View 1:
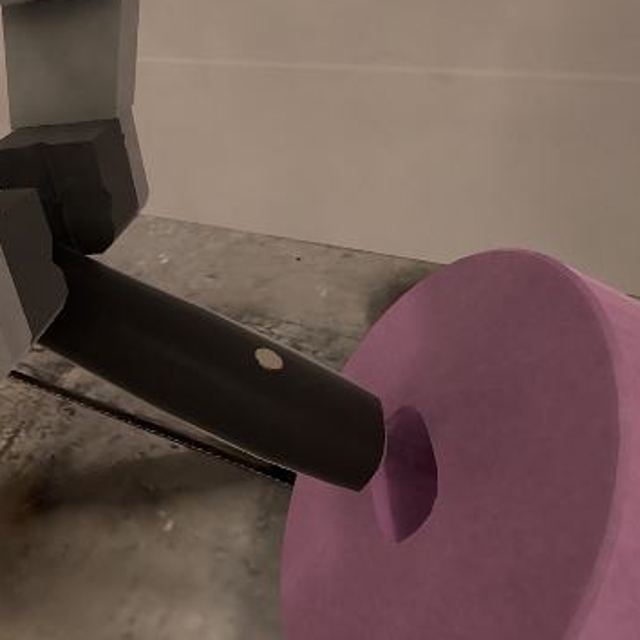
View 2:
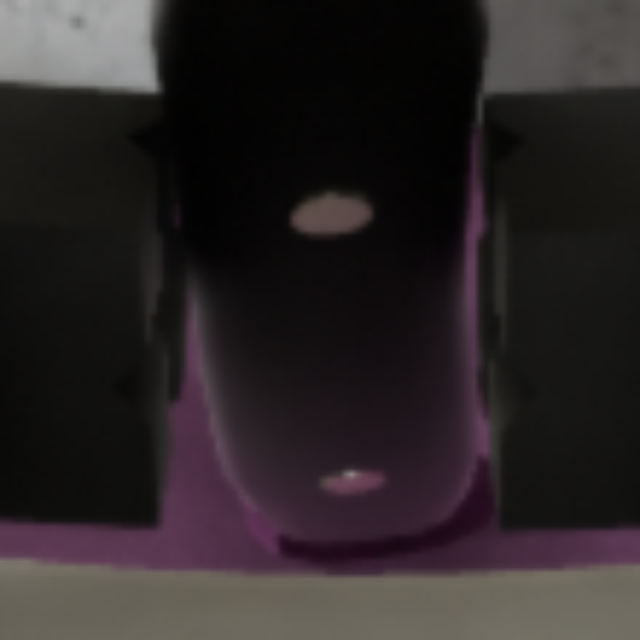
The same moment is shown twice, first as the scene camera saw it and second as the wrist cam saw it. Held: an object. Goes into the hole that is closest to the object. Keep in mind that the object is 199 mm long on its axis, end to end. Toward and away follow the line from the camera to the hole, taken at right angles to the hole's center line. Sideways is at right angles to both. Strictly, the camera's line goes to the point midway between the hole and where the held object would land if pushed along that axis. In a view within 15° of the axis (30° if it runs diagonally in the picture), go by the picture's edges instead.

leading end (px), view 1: (376, 450)
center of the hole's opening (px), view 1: (400, 469)
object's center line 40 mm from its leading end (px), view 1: (121, 323)
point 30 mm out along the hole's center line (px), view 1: (213, 384)
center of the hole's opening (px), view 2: (371, 481)
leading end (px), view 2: (352, 491)
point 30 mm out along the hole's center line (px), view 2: (309, 373)
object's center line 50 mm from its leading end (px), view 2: (340, 208)
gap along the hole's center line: 5.4 mm
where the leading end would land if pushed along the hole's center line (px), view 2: (362, 506)
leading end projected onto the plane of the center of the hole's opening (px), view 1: (410, 465)
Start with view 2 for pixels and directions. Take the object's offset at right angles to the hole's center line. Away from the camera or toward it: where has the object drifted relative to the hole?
Toward it
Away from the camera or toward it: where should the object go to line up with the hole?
Away from it
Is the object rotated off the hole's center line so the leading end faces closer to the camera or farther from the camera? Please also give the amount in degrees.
0 deg
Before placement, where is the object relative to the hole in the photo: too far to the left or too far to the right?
It's too far to the left.
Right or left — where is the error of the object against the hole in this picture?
Left
